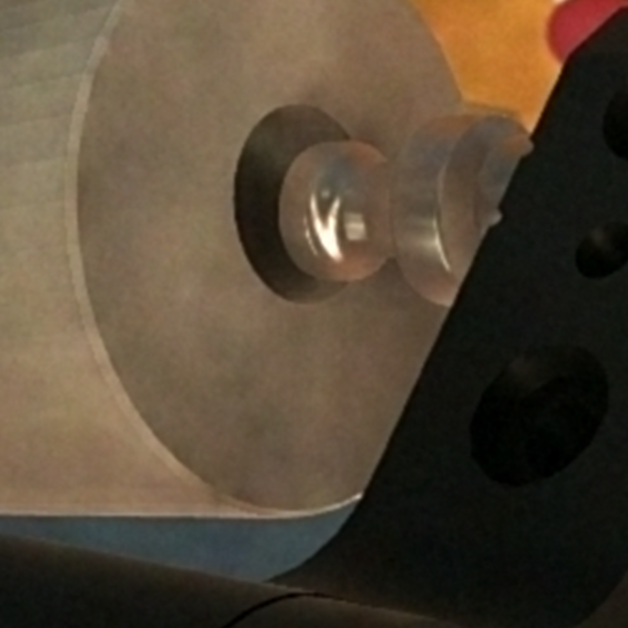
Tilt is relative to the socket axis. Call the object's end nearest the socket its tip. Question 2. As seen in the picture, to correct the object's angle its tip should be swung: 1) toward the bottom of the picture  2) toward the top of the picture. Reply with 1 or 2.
1
